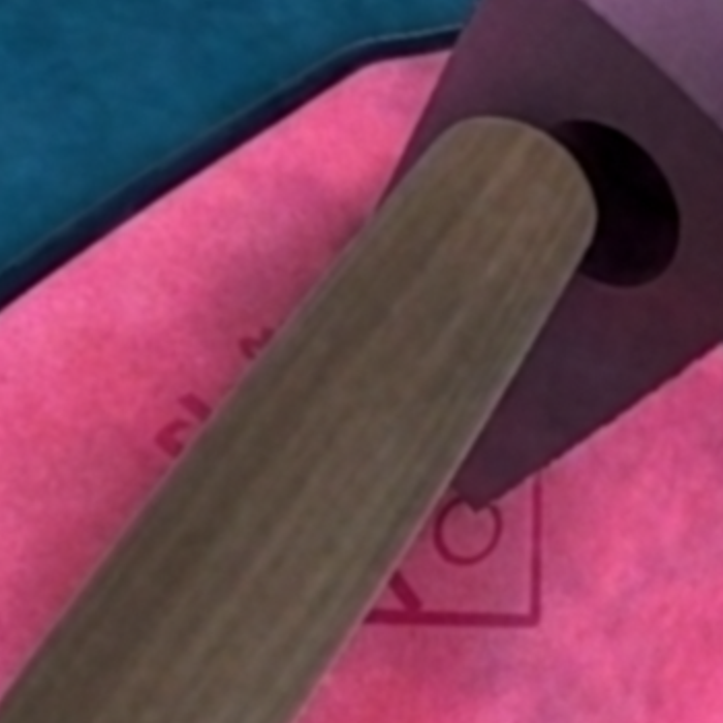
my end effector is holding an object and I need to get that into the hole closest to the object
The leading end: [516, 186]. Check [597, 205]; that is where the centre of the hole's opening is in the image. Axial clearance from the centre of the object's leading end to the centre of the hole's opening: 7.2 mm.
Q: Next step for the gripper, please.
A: Swing the object's rear end 14° toward the top of the picture, pivoting on its leading end. Shift the object 8.7 mm toward the bottom of the picture and 4.1 mm toward the viewer. Then guide it straight in.
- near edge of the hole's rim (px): [659, 166]
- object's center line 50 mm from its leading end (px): [329, 454]
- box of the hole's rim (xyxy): [522, 118, 680, 287]
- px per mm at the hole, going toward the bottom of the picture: 7.2
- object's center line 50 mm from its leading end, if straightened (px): [244, 374]
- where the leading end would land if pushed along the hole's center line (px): [544, 168]
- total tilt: 14°
